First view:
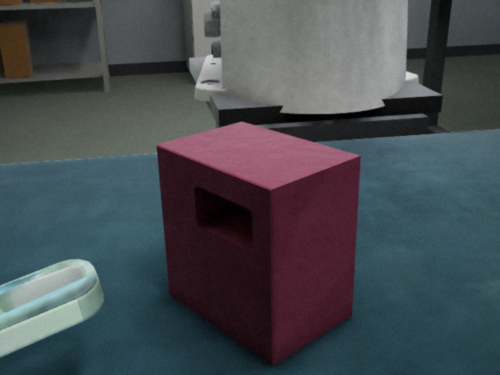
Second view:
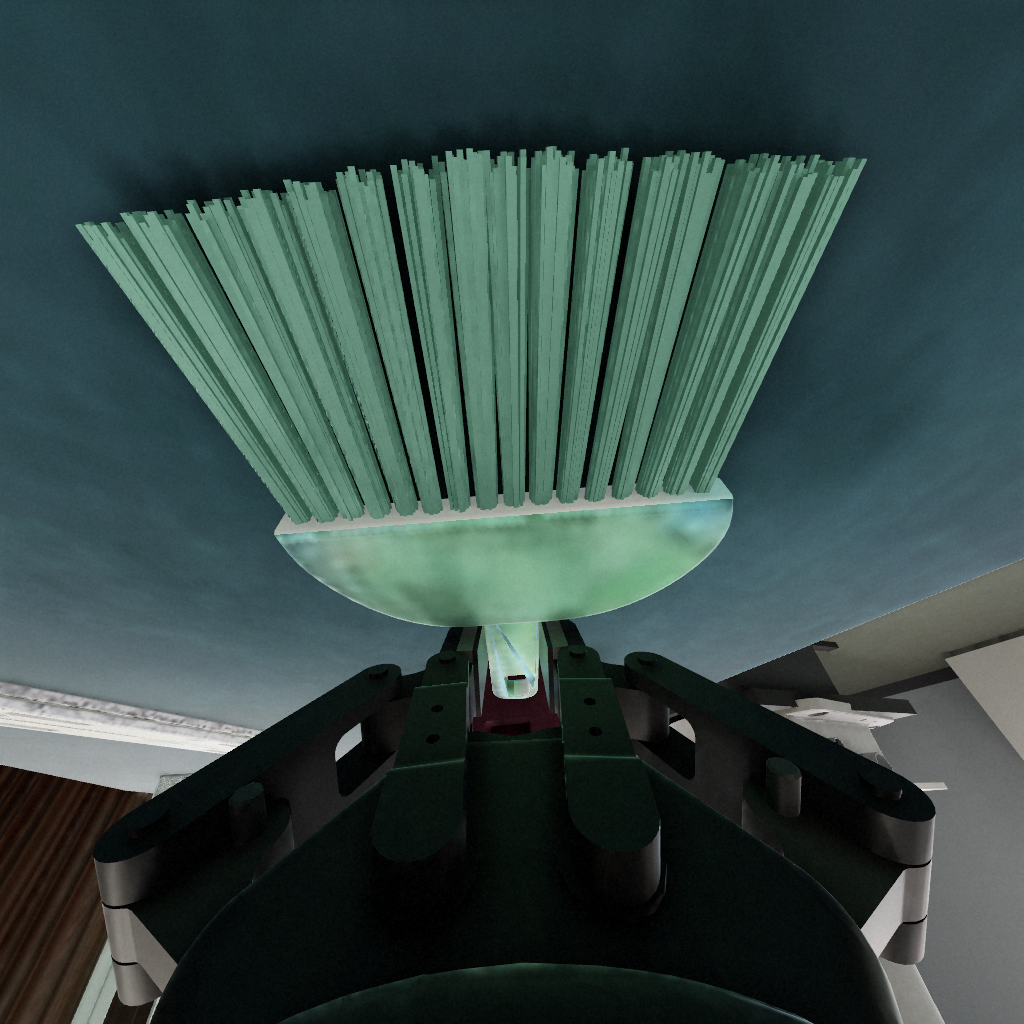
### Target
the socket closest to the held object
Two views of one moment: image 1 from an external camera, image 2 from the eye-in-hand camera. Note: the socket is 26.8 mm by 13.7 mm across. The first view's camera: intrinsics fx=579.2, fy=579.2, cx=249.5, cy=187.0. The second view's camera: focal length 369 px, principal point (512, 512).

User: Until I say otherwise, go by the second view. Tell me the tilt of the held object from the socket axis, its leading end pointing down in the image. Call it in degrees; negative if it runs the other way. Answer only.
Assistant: 8
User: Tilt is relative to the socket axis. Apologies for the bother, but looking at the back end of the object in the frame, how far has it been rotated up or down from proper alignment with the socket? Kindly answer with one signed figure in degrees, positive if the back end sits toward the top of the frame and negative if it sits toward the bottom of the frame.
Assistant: +8°
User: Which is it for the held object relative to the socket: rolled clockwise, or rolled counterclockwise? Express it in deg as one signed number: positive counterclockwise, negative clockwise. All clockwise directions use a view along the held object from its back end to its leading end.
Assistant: 1
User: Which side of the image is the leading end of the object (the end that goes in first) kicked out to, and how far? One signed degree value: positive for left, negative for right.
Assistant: 11°
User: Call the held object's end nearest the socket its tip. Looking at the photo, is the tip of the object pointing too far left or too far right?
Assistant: It's pointing too far left.
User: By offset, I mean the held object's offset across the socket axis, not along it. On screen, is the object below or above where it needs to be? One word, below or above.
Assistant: above
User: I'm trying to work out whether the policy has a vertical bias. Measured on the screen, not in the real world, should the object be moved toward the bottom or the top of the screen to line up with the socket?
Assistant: Bottom
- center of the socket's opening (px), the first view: (222, 217)
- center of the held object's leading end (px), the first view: (98, 278)
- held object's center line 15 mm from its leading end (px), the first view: (46, 300)
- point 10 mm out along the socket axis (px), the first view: (195, 228)
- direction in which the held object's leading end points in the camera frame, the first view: [0.85, -0.33, 0.42]
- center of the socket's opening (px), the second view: (507, 732)
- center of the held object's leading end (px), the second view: (516, 690)
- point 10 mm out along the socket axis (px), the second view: (503, 729)
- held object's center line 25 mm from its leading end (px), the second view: (515, 668)
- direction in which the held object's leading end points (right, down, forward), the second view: [0.03, 0.74, 0.67]
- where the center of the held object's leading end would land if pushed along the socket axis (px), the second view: (528, 707)
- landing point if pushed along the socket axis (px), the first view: (197, 238)
